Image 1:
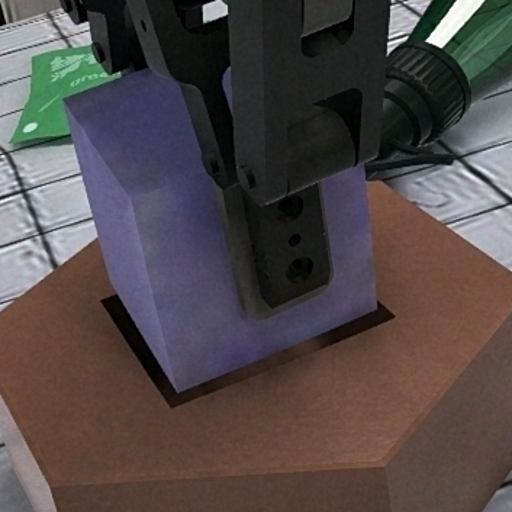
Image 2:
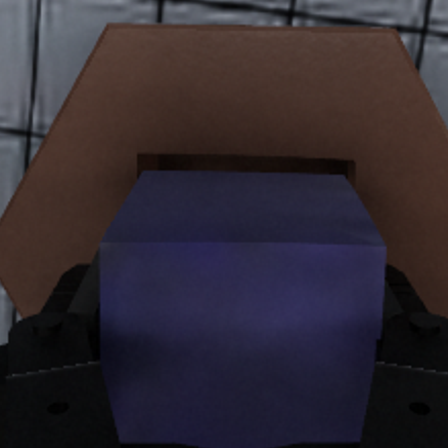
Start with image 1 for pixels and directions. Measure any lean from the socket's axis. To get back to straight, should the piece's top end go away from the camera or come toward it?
Away

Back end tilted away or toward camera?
toward
